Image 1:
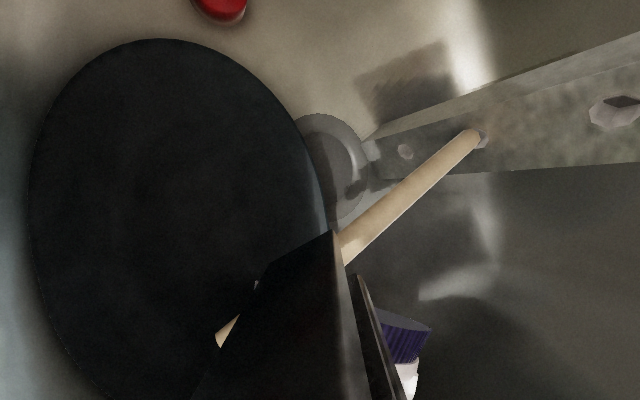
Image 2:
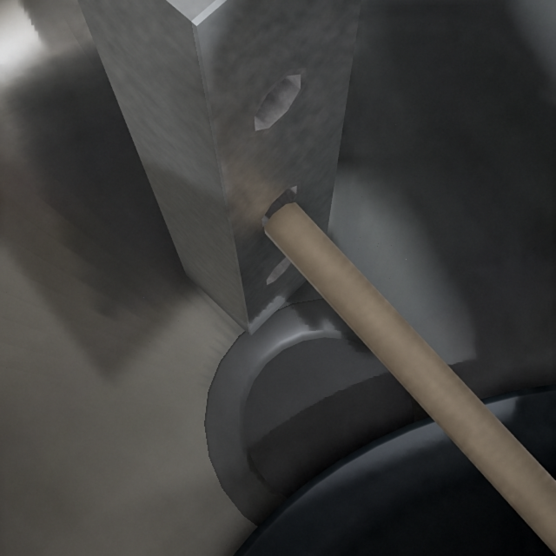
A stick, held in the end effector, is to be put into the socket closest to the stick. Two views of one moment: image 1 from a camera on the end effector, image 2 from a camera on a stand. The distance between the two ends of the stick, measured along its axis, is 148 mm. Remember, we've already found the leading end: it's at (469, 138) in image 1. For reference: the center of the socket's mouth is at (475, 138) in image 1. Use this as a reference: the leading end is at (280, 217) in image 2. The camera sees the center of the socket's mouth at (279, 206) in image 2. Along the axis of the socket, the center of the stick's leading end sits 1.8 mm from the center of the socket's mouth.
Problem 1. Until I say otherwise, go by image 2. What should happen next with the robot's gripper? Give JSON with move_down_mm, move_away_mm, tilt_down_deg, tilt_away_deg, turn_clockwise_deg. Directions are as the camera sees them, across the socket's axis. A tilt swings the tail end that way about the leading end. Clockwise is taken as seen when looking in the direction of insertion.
{"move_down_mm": -2.0, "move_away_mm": -1.0, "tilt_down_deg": -5, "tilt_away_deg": 4, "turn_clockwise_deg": 0}
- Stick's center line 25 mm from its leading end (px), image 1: (445, 159)
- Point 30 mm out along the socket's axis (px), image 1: (446, 170)
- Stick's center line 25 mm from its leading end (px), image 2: (345, 289)
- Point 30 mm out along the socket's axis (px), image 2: (368, 285)
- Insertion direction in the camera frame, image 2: [-0.72, -0.66, 0.22]
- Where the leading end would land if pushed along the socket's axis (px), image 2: (274, 213)
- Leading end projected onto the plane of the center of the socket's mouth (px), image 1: (471, 136)

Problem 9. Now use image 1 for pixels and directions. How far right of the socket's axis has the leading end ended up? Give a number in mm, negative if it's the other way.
-2

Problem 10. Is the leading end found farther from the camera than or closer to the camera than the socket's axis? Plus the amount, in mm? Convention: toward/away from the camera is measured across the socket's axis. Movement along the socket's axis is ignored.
0 mm
